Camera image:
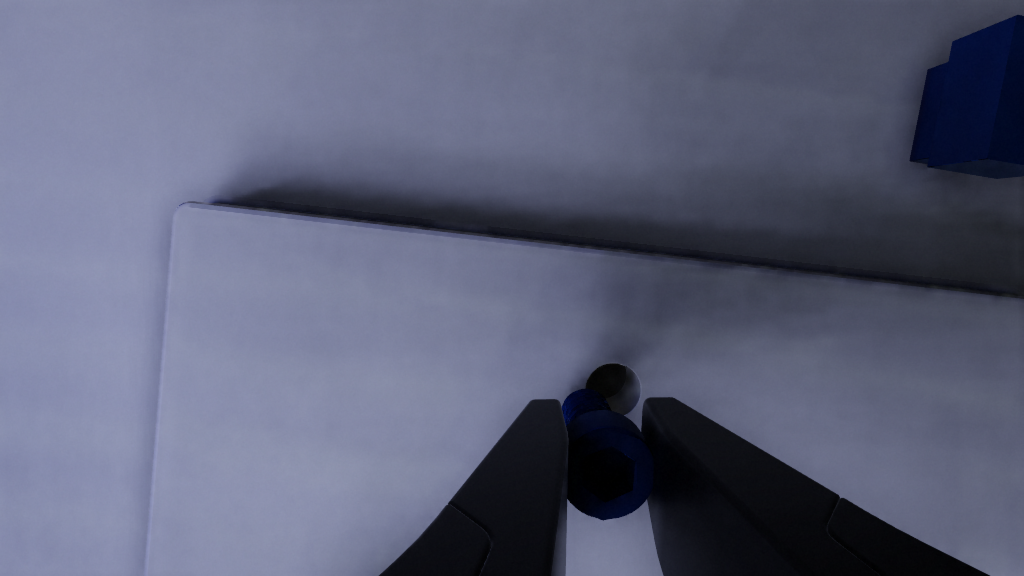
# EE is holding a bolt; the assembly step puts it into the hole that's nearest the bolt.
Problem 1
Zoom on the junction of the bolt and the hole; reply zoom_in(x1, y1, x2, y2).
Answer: zoom_in(460, 310, 650, 500)
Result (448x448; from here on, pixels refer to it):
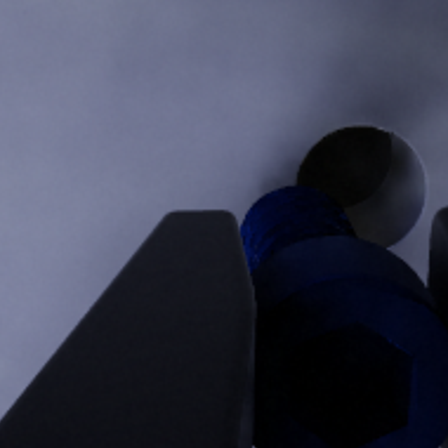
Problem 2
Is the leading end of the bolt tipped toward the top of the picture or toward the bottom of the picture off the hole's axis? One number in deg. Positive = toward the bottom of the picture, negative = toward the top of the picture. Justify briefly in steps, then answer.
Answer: Leading end at [294, 239]
20 mm back along its center line: [330, 334]
If it were straight, that would be at [331, 320]
The difference has a component of 14.9 px toward the bottom of the picture
At about 16.52 px/mm, that's 14.9 / 16.52 = 0.9 mm
Its rear end leans asin(0.9 / 20) = 3° that way, so its leading end points toward the top of the picture
=> -3
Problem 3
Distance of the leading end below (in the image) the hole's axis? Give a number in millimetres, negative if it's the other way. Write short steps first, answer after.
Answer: Leading end at [294, 239], hole at [361, 190]
Gap along the axis ≈ 0.6 mm
Pushed straight in, it lands at [293, 237]
Its miss has a component of 46.9 px toward the bottom of the picture
Scale that way ≈ 13.96 px/mm
Offset = 46.9 / 13.96 = 3.4 mm
=> +3.4
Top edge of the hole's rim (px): [361, 126]
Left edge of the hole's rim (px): [297, 190]
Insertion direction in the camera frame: [-0.02, -0.08, 1.00]
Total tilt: 3°
